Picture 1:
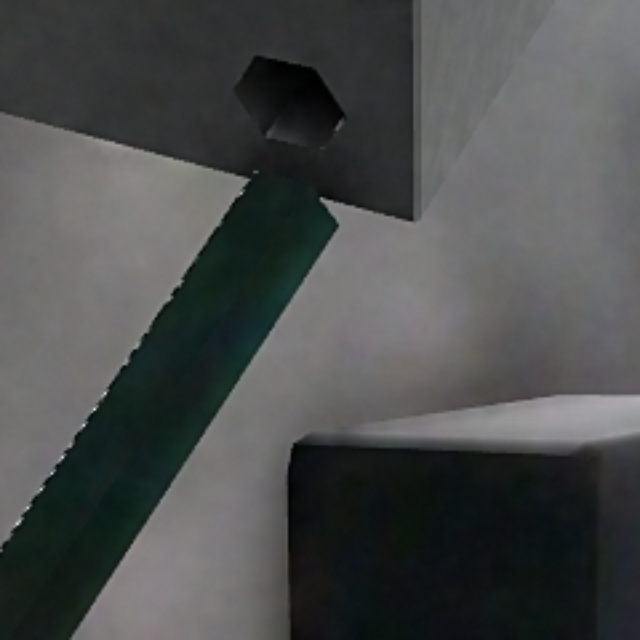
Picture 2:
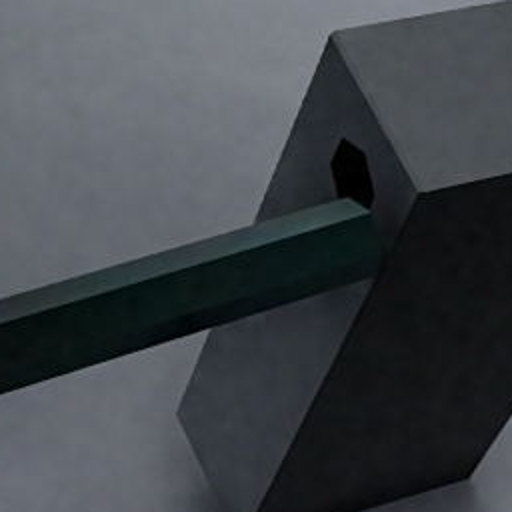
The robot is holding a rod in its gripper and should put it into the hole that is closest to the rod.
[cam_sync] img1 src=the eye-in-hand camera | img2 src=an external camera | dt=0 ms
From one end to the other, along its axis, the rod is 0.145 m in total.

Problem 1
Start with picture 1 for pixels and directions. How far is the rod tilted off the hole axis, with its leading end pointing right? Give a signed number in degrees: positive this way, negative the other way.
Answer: 0

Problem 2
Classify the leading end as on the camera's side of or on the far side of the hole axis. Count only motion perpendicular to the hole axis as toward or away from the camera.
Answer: Far side

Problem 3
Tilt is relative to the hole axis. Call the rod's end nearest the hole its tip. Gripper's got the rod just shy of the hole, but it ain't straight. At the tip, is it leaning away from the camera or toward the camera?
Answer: Toward

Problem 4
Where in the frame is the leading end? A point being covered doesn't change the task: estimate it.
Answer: [288, 209]

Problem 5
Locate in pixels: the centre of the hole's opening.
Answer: [288, 103]

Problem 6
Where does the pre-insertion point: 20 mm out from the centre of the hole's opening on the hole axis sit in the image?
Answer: [143, 319]

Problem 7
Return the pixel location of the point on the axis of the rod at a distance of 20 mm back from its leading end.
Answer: [143, 427]

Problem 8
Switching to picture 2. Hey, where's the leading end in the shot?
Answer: [360, 237]

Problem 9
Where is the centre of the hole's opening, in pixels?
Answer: [352, 179]

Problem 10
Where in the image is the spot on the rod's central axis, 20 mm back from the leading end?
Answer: [175, 293]

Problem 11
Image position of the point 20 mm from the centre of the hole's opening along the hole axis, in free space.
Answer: [168, 219]

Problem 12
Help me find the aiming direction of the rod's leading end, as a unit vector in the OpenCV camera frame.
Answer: [0.85, -0.30, 0.44]

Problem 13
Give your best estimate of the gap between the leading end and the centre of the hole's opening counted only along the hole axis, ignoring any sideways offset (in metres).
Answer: 0.0029 m

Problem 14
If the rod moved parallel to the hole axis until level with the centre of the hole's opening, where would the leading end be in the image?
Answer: [386, 231]

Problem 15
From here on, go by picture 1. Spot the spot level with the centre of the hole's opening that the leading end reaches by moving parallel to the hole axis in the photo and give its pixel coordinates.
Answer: [307, 180]
